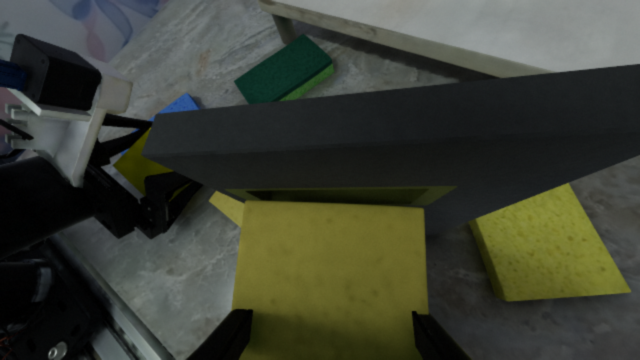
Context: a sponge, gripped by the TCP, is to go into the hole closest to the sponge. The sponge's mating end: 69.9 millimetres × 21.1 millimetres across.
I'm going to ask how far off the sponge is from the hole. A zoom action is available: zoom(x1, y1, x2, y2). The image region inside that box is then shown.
zoom(140, 40, 460, 360)
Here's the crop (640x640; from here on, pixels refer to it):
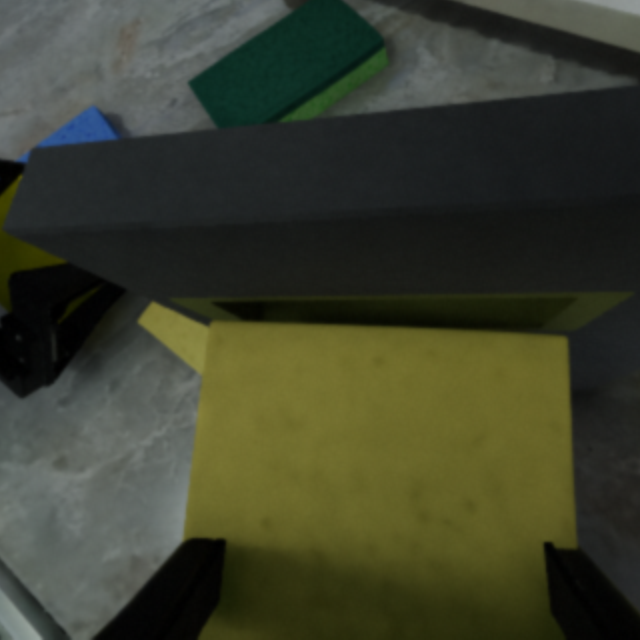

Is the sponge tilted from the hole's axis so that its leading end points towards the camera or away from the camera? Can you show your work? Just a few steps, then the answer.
Leading end at (384, 333)
50 mm back along its center line: (376, 600)
If it were straight, that would be at (375, 609)
The difference has a component of 7.6 px away from the camera
At about 2.02 px/mm, that's 7.6 / 2.02 = 3.8 mm
Its tail end leans asin(3.8 / 50) = 4° that way, so its leading end points towards the camera
Final answer: Towards

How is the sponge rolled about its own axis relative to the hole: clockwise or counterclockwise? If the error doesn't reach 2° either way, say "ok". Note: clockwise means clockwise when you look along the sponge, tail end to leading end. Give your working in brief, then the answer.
Across its leading end, its midline runs from (228, 327) to (545, 339)
Matched to the hole, that would run from (238, 331) to (554, 335)
So it's rolled about 10° clockwise
Final answer: Clockwise

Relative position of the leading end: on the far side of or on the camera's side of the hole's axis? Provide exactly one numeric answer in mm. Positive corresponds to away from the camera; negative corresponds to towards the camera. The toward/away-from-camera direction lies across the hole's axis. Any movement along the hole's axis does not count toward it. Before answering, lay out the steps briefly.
Leading end at (384, 333), hole at (385, 315)
Gap along the axis ≈ 3.3 mm
Pushed straight in, it lands at (384, 318)
Its miss has a component of 3.2 px away from the camera
Scale that way ≈ 1.21 px/mm
Offset = 3.2 / 1.21 = 2.6 mm
Final answer: 2.6

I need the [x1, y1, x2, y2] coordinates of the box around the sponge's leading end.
[217, 318, 563, 344]

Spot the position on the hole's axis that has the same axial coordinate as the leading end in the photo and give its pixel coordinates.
(385, 330)

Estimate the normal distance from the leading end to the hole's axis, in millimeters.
2.7 mm
